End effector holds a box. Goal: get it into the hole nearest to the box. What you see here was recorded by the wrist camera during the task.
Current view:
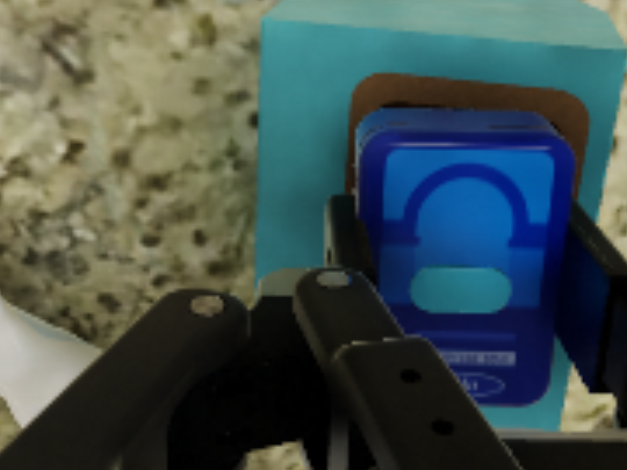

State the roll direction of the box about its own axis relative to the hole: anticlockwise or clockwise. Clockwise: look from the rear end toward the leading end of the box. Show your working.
Across its leading end, its midline runs from (352, 235) to (539, 239)
Matched to the hole, that would run from (352, 232) to (538, 242)
So it's rolled about 2° anticlockwise
So: anticlockwise

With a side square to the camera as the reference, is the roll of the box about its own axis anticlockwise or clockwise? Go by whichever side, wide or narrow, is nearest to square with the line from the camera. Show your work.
Across its leading end, its midline runs from (352, 235) to (539, 239)
Square to the camera, that would run from (357, 265) to (536, 209)
So it's rolled about 21° clockwise
So: clockwise

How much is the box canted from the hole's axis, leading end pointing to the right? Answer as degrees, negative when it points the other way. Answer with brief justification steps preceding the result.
Leading end at (445, 237)
10 mm back along its center line: (452, 259)
If it were straight, that would be at (442, 261)
The difference has a component of 10.1 px to the right
At about 5.27 px/mm, that's 10.1 / 5.27 = 1.9 mm
Its rear end leans asin(1.9 / 10) = 11° that way, so its leading end points to the left
So: -11

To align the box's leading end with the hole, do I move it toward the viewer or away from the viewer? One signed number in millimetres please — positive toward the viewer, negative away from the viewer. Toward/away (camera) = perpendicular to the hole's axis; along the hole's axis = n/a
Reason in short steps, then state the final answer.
Leading end at (445, 237), hole at (452, 233)
Gap along the axis ≈ 7.2 mm
Pushed straight in, it lands at (447, 222)
Its miss has a component of 11.0 px toward the viewer
Scale that way ≈ 4.2 px/mm
Offset = 11.0 / 4.2 = 2.6 mm
So: -2.6

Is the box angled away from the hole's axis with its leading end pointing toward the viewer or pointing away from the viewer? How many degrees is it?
away, 3°

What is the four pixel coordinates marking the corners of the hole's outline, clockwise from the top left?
(370, 98), (568, 119), (529, 360), (353, 331)

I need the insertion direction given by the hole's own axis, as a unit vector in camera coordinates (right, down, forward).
[0.23, -0.33, 0.91]

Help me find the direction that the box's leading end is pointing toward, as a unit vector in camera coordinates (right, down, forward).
[0.04, -0.29, 0.96]
